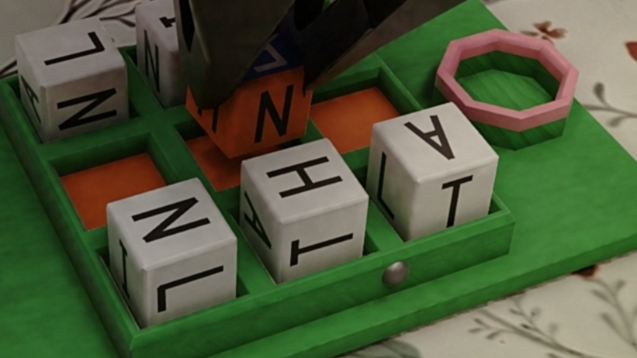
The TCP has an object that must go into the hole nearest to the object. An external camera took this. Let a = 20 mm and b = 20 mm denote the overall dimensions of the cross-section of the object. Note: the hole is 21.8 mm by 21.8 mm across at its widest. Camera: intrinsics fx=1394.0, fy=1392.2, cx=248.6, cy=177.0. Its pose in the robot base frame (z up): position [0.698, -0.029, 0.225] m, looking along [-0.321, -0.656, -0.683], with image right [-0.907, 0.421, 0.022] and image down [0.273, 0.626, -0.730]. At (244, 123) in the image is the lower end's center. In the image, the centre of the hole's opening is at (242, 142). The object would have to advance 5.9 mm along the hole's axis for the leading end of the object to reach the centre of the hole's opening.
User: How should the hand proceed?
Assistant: Tilt the object's tail end 5° left and 2° to the near side, pivoting on its lower end. Turn it 6° clockwise, as seen from its tail end. Then slide it straight in.

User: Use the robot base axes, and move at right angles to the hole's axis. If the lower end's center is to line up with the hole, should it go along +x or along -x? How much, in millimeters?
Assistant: 0.3 mm +x

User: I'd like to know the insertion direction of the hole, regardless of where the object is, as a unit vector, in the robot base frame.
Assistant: [0.00, 0.00, -1.00]

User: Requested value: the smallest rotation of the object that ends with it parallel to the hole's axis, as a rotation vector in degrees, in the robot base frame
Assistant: [0, 5, 0]

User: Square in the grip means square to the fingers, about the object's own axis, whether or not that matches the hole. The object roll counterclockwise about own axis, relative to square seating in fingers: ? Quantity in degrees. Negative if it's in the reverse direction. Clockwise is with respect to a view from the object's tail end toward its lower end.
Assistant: 13

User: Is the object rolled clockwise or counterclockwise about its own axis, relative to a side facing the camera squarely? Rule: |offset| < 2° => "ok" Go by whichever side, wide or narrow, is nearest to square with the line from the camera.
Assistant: counterclockwise

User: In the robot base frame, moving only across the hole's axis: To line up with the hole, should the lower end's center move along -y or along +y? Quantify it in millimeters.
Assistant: 0.4 mm -y

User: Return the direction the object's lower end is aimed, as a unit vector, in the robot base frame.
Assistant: [0.10, 0.00, -1.00]
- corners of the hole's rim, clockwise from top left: (173, 124), (267, 98), (313, 161), (215, 190)
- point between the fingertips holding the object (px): (245, 76)
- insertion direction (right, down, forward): [-0.02, 0.73, 0.68]
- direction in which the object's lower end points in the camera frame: [-0.11, 0.75, 0.65]
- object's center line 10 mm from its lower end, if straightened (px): (245, 88)
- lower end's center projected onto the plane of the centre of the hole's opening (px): (244, 143)
